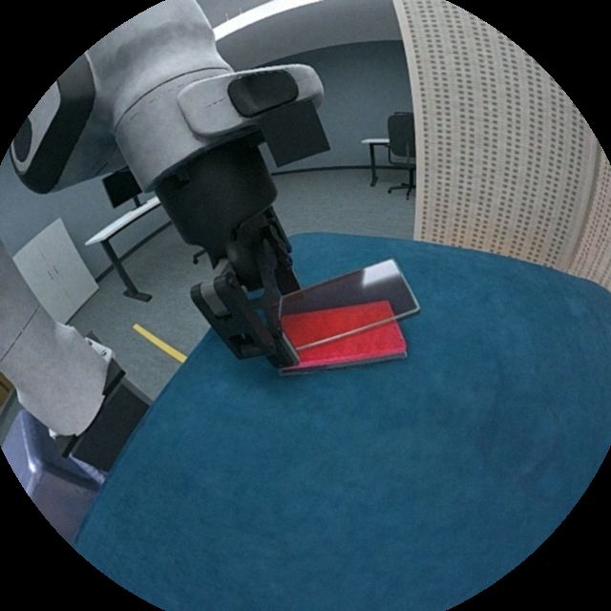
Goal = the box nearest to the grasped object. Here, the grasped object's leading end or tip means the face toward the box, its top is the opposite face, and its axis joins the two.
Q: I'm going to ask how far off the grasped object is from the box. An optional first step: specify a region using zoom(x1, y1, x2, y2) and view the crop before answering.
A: zoom(230, 160, 510, 440)
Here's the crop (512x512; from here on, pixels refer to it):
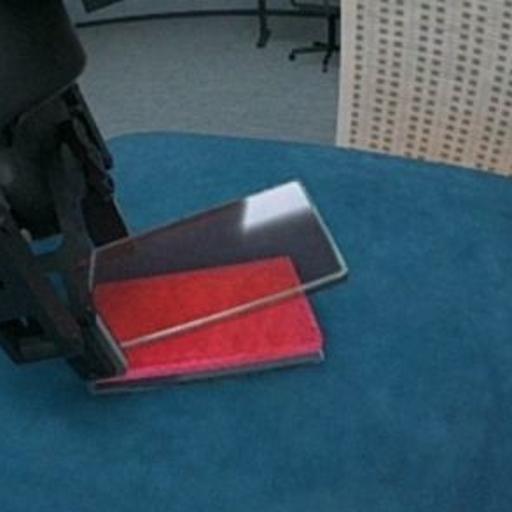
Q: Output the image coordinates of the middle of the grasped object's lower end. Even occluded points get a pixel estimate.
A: (203, 265)
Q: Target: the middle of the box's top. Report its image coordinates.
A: (200, 310)
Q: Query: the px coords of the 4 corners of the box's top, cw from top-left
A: (96, 283), (289, 255), (324, 341), (91, 374)
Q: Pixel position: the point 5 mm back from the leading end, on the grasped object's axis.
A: (199, 258)
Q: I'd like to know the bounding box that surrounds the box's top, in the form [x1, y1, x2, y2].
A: [91, 255, 324, 374]
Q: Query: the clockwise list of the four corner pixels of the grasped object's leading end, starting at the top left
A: (97, 256), (298, 181), (353, 279), (86, 364)
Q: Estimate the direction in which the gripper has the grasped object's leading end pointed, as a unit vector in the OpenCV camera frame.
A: [0.43, 0.68, 0.59]
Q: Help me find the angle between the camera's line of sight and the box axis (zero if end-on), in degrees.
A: 41°
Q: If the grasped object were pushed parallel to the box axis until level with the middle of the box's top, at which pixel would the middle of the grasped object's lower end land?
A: (207, 310)
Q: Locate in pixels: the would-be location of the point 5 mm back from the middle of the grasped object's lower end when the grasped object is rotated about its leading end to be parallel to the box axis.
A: (202, 257)
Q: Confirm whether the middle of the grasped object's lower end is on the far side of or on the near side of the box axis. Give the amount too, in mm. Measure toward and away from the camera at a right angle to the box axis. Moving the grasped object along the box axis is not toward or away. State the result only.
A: near side, 0.6 mm
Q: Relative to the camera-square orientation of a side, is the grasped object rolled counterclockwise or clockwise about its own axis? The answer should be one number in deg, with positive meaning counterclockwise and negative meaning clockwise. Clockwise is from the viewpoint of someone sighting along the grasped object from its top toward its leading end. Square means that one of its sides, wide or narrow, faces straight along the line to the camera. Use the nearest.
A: -11
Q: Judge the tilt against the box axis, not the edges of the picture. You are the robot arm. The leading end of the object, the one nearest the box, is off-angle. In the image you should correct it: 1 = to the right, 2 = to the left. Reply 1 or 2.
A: 2
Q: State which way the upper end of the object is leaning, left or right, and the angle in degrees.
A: Left, 16 degrees
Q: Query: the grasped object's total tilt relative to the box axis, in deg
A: 16°
